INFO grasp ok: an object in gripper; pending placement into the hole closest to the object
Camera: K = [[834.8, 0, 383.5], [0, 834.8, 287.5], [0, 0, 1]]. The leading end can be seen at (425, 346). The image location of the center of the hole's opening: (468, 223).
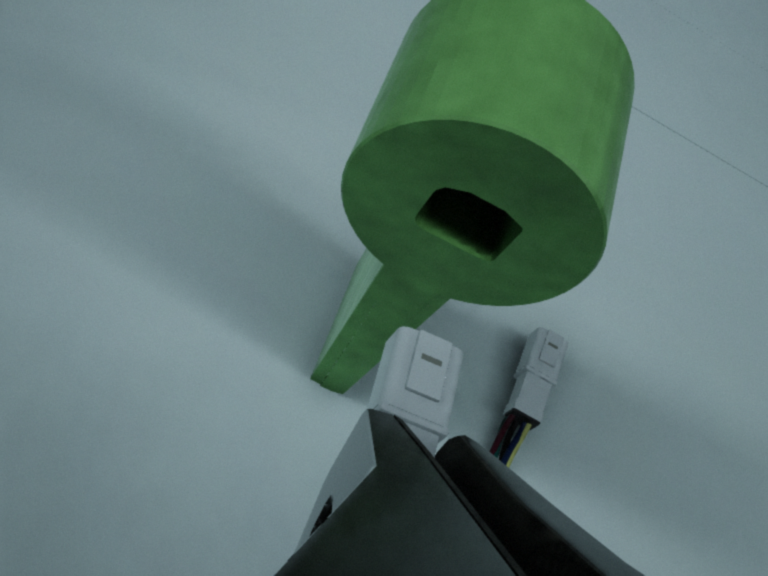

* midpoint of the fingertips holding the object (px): (405, 460)
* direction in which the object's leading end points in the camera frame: [0.27, -0.77, 0.57]
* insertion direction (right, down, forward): [0.29, -0.77, 0.57]
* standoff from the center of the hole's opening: 27.4 mm
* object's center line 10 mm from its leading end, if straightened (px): (407, 403)
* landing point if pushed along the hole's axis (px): (468, 215)
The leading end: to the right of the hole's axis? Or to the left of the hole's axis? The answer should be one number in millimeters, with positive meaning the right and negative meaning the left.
-0.4
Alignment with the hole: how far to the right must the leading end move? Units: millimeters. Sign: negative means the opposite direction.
0.4
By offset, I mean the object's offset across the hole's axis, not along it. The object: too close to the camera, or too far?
Too close
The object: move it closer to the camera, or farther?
Farther
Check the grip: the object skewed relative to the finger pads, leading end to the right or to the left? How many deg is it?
right, 2.5°
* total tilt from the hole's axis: 1.0°
